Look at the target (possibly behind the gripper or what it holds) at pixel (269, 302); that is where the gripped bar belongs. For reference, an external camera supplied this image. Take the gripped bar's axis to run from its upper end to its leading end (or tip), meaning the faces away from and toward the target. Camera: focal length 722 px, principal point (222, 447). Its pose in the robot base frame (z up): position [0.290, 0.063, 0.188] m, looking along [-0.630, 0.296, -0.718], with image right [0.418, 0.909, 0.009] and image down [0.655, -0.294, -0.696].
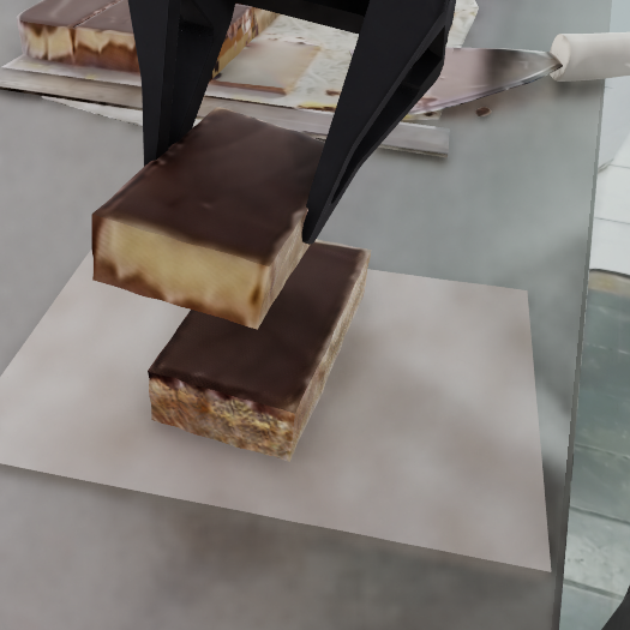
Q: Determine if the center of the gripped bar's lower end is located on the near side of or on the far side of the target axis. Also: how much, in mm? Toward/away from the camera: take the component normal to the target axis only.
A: Far side, 1 mm
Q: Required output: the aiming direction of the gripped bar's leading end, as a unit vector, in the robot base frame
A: [-0.06, -0.09, -0.99]
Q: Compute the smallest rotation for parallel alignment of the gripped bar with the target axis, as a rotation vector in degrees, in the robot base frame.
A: [5, -4, 0]
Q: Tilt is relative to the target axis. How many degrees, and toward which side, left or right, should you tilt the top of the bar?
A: 6 degrees, left
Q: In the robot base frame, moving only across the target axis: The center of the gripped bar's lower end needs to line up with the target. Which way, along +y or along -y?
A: +y
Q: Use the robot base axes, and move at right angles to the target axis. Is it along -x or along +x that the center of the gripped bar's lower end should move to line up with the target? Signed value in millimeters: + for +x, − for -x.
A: 9
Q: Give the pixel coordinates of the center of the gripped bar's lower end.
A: (227, 236)
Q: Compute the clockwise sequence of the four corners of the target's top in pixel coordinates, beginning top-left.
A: (252, 223), (370, 247), (291, 409), (144, 369)
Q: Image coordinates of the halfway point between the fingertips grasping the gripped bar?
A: (229, 216)
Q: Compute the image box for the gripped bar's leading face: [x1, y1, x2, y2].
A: [97, 164, 328, 325]
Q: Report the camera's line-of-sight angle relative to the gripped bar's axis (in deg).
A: 60 deg
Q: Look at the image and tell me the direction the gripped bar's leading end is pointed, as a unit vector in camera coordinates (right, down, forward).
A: [-0.12, 0.68, 0.73]
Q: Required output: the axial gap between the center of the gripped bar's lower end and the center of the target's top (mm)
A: 27 mm
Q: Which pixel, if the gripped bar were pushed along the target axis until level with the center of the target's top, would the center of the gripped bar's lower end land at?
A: (226, 298)
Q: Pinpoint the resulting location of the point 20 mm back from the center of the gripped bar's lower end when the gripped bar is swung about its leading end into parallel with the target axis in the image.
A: (227, 183)
